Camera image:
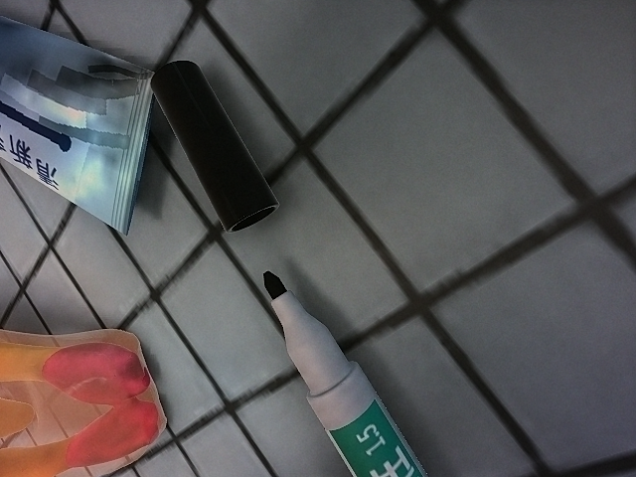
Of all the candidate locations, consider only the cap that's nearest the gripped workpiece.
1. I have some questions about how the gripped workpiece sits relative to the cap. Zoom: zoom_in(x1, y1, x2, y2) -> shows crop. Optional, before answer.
zoom_in(140, 190, 380, 430)
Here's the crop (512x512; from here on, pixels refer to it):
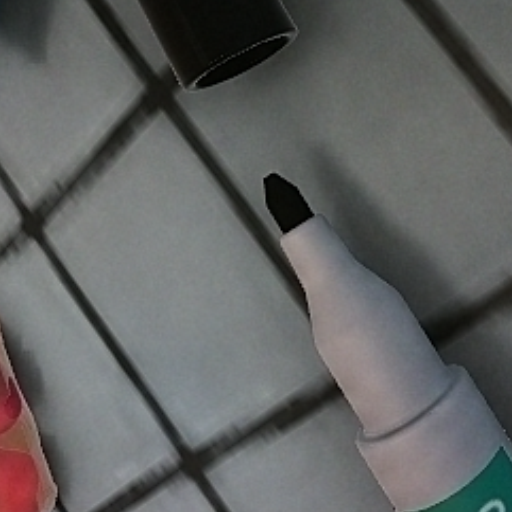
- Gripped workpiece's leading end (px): x=268, y=175
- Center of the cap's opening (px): x=243, y=62
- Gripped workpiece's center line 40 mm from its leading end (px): x=449, y=467
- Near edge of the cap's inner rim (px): x=239, y=53
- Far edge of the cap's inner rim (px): x=246, y=70
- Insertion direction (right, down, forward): [-0.49, -0.87, 0.03]
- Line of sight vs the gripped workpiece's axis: 86°
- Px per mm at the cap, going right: 8.6
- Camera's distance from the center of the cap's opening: 8.7 cm
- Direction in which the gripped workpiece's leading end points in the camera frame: [-0.53, -0.84, 0.08]
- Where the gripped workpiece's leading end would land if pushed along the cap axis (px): x=216, y=80
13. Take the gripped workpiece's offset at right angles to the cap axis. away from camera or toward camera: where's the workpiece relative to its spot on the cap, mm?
away from camera, 2.6 mm
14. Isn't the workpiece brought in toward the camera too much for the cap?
No
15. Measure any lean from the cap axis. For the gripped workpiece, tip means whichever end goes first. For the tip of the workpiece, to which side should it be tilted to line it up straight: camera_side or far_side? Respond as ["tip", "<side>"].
["tip", "camera_side"]
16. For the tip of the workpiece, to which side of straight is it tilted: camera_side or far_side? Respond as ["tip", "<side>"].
["tip", "far_side"]
